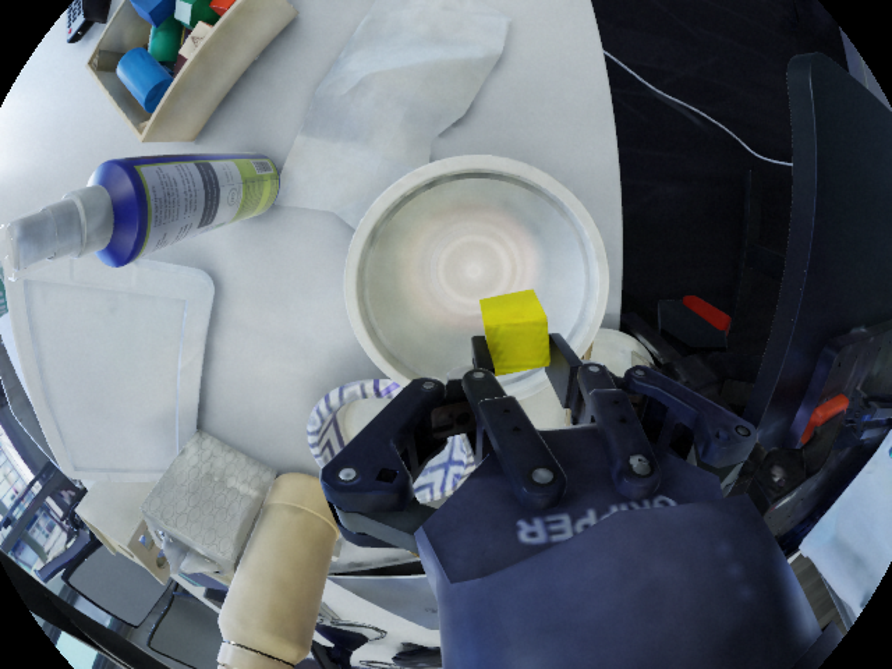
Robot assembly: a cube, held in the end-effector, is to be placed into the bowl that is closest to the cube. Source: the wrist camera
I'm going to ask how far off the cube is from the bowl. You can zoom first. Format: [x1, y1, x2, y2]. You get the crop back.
[240, 20, 760, 540]
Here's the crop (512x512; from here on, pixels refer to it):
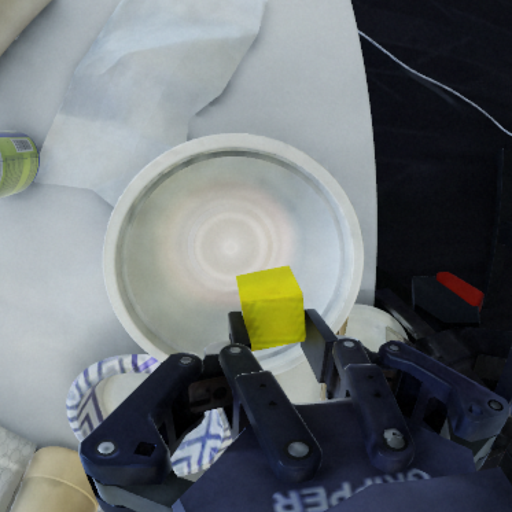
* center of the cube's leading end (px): (266, 293)
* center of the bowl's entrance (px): (237, 272)
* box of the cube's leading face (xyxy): [235, 264, 294, 319]
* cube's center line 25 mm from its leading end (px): (274, 319)
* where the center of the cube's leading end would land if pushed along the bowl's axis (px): (262, 284)
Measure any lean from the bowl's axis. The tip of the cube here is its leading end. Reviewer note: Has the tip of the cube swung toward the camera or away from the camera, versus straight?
The tip has swung 7° toward the camera.
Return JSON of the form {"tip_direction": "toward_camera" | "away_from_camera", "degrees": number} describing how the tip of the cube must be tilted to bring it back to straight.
{"tip_direction": "away_from_camera", "degrees": 7}
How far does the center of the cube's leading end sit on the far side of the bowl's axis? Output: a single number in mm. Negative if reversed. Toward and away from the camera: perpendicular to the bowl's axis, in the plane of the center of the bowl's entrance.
12
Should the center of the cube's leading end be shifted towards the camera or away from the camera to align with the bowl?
towards
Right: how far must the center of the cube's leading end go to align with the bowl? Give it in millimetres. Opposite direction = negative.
-12
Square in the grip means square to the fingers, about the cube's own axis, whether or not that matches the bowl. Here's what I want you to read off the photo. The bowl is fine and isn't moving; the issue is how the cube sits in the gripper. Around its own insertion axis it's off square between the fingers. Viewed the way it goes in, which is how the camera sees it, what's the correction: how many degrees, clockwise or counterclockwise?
11 degrees clockwise
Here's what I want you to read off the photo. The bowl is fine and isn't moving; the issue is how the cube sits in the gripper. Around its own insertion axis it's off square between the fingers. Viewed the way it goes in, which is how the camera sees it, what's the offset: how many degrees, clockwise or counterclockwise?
11 degrees counterclockwise
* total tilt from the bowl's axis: 7 degrees
